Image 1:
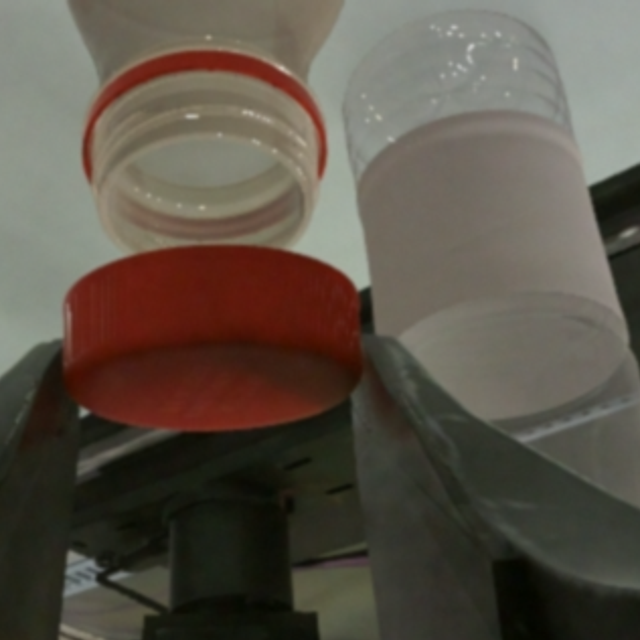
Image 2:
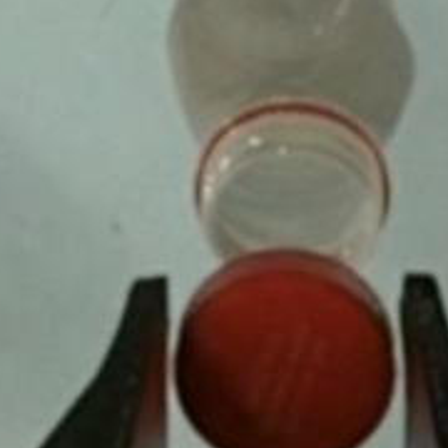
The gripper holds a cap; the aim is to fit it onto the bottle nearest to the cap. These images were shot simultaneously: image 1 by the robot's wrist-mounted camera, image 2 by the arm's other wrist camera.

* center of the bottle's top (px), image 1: x=205, y=212
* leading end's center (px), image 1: x=211, y=309
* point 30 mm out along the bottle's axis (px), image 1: x=208, y=371
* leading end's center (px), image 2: x=285, y=350
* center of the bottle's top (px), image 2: x=291, y=225
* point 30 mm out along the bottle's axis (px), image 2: x=289, y=318
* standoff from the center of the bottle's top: 26 mm
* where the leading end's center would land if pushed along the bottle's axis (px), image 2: x=287, y=268
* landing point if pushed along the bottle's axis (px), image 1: x=208, y=167
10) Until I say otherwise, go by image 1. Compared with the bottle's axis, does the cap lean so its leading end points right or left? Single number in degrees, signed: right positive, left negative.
-1
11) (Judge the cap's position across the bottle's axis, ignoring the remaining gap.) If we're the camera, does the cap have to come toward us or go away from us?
away from us
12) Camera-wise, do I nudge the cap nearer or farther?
farther
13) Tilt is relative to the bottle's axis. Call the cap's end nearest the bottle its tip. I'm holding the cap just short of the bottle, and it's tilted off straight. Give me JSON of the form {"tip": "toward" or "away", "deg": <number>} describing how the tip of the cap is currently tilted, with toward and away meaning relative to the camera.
{"tip": "toward", "deg": 13}
